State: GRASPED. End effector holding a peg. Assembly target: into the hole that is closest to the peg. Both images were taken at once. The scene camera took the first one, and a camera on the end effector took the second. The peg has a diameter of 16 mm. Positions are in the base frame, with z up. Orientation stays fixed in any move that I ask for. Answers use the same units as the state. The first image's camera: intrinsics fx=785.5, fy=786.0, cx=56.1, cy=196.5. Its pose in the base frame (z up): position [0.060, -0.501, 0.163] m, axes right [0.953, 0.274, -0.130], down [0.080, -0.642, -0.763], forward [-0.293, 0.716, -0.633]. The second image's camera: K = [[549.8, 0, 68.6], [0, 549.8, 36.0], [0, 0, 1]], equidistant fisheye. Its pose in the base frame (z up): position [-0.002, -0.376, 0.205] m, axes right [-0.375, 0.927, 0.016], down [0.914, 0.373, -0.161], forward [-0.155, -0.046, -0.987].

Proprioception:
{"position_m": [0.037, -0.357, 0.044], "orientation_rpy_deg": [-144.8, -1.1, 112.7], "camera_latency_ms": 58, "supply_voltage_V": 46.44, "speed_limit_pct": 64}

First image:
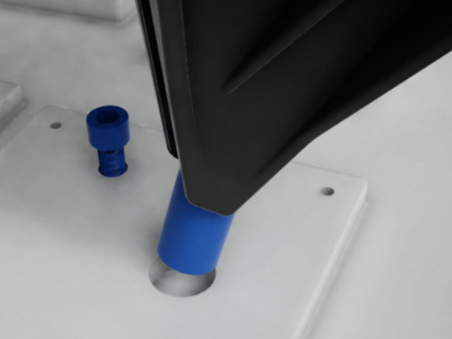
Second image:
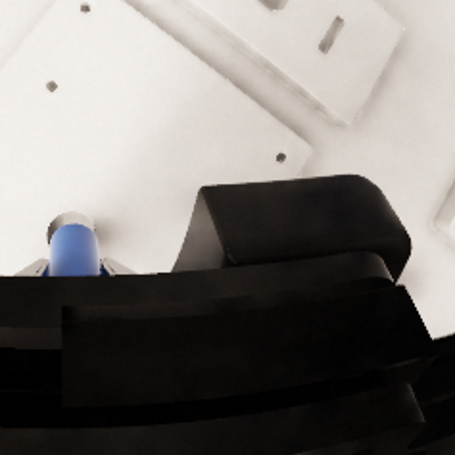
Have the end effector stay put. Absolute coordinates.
[0.037, -0.357, 0.044]

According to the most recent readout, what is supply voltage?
46.44 V

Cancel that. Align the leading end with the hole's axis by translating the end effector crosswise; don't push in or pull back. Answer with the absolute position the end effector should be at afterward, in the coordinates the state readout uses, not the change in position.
[0.036, -0.358, 0.044]
